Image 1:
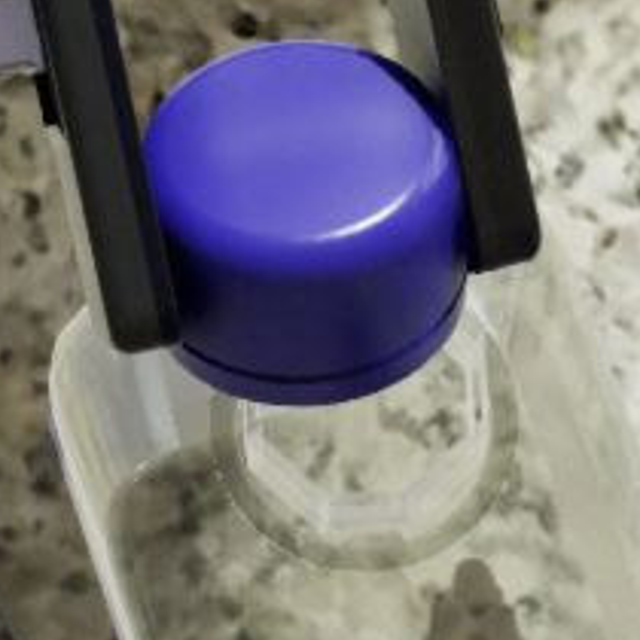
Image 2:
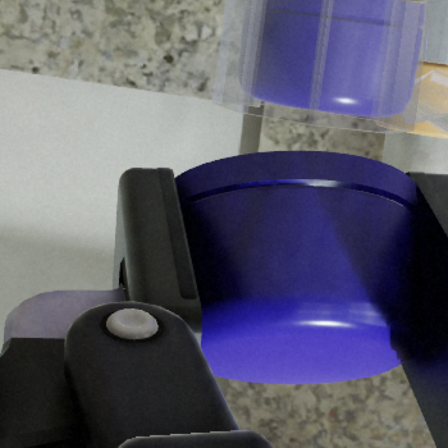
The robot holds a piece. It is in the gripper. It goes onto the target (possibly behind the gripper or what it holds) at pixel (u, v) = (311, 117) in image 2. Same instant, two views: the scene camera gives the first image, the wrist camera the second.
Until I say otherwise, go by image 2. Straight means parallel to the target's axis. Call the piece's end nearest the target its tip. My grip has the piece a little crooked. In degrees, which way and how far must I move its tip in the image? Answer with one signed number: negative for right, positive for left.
-10°
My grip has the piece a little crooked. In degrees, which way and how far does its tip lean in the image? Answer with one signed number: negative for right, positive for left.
10°
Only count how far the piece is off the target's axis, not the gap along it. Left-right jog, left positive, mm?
-1.5 mm
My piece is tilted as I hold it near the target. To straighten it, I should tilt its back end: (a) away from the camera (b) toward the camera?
a
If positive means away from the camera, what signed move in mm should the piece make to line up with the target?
+9.3 mm
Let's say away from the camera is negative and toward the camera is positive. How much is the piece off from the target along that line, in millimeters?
+9.3 mm
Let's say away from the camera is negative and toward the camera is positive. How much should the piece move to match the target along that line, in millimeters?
-9.3 mm
